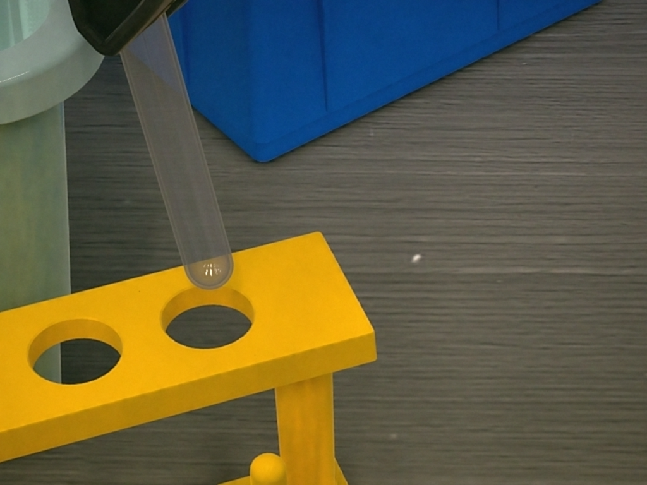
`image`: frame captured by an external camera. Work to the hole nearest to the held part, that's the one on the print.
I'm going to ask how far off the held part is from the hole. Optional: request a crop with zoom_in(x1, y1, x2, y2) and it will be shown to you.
zoom_in(80, 110, 400, 430)
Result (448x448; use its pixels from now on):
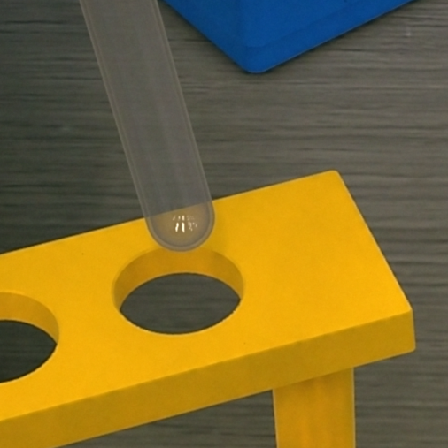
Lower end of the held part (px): (188, 245)
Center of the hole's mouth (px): (178, 287)
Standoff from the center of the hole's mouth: 4.6 mm
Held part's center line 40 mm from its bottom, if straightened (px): (172, 59)
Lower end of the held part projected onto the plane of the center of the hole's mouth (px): (190, 265)
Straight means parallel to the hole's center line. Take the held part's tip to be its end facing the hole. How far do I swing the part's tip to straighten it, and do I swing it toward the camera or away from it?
9°, away from the camera
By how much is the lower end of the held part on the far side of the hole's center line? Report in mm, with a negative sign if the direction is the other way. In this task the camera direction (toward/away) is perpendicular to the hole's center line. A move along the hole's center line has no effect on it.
5.1
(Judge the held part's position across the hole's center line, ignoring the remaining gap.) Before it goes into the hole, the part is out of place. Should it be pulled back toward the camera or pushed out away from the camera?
Pulled back
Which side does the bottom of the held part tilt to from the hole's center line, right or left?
Right
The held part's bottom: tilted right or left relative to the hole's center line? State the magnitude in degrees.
Right, 9°
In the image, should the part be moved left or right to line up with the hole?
Left
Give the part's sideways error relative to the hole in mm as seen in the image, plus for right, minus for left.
+2.2 mm
